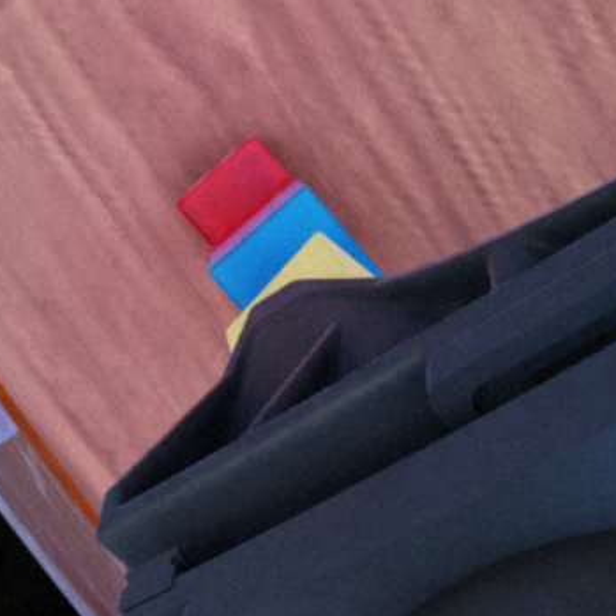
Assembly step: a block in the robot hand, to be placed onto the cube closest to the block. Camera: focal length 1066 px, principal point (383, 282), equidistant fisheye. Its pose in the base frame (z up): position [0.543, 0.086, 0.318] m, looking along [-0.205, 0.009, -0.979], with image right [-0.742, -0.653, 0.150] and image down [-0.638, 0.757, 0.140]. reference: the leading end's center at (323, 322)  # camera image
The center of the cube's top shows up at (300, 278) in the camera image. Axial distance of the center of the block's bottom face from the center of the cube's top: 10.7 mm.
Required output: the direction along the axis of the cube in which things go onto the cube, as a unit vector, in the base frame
[0.00, 0.00, -1.00]
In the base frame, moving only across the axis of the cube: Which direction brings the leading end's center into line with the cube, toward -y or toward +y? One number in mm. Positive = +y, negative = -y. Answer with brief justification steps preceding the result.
Move to the right ≈ -4.0 mm, along [-0.75, -0.66, 0.00]
Move toward the bottom of the picture ≈ -7.8 mm, along [-0.66, 0.75, 0.00]
y: -4.0 × -0.66 + -7.8 × 0.75 = -3.2 mm
=> -3.2
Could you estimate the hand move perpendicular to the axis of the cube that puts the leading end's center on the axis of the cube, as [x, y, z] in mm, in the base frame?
[8.2, -3.3, 0.0]
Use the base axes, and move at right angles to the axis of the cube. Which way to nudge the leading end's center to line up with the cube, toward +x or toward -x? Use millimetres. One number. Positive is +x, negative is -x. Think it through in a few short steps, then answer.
Move to the right ≈ -4.0 mm, along [-0.75, -0.66, 0.00]
Move toward the bottom of the picture ≈ -7.8 mm, along [-0.66, 0.75, 0.00]
x: -4.0 × -0.75 + -7.8 × -0.66 = 8.1 mm
=> 8.1
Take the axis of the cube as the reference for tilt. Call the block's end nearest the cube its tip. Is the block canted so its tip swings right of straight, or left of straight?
Left
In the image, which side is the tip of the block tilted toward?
Left
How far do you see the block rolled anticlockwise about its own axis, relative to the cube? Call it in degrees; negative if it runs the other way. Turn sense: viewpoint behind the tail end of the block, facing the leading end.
9
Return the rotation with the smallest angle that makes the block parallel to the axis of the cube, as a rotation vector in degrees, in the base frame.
[6, 15, 0]
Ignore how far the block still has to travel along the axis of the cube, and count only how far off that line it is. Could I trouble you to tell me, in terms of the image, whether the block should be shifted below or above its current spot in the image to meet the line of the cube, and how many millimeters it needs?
Above, 7.8 mm
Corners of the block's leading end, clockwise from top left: (316, 227), (419, 312), (330, 409), (223, 331)
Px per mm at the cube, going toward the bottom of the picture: 4.6
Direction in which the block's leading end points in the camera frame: [-0.27, -0.38, 0.89]
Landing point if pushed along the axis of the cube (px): (318, 313)
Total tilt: 16°
